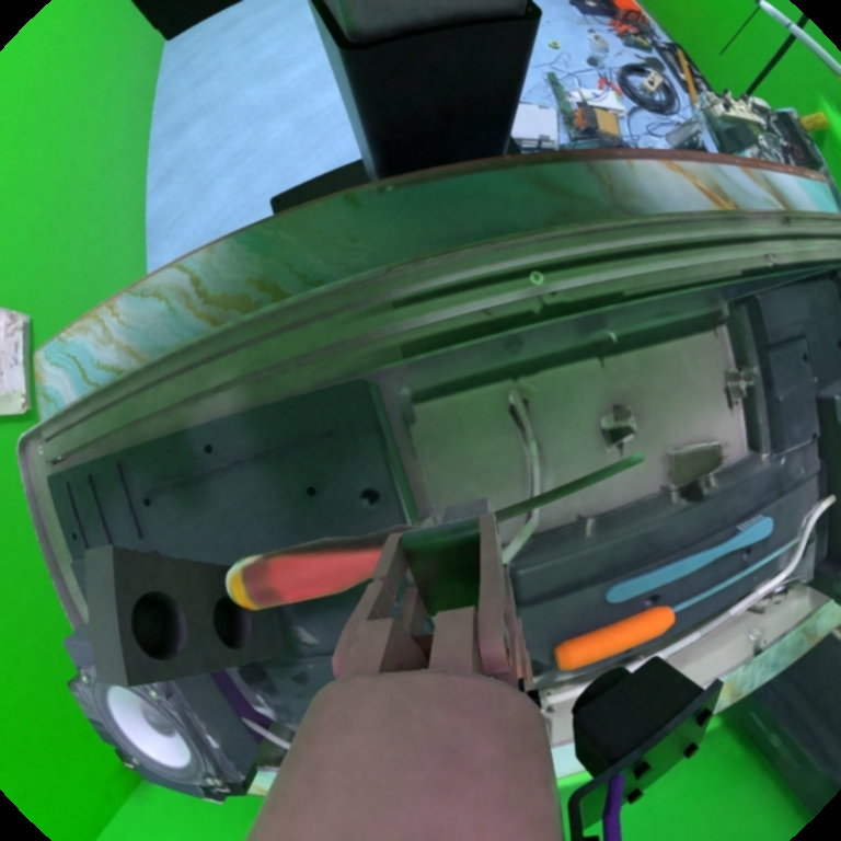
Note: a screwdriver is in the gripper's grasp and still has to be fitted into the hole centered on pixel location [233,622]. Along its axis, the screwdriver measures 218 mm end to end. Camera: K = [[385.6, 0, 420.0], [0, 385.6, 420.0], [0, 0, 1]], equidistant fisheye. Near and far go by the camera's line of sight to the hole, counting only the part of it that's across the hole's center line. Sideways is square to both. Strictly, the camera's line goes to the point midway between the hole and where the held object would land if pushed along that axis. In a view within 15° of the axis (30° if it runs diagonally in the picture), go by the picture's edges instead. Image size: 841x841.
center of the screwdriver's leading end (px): (238, 586)
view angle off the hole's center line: 52°
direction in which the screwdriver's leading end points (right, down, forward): [-0.95, 0.30, 0.05]
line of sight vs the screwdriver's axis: 55°
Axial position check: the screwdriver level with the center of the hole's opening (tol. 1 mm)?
no
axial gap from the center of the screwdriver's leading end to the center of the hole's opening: 0.9 cm
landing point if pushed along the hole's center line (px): (224, 588)
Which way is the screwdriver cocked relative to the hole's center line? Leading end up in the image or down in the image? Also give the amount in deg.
down, 1°
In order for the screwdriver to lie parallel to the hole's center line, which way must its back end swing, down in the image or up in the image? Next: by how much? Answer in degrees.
down, 1°
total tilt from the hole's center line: 1°
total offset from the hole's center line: 1.9 cm
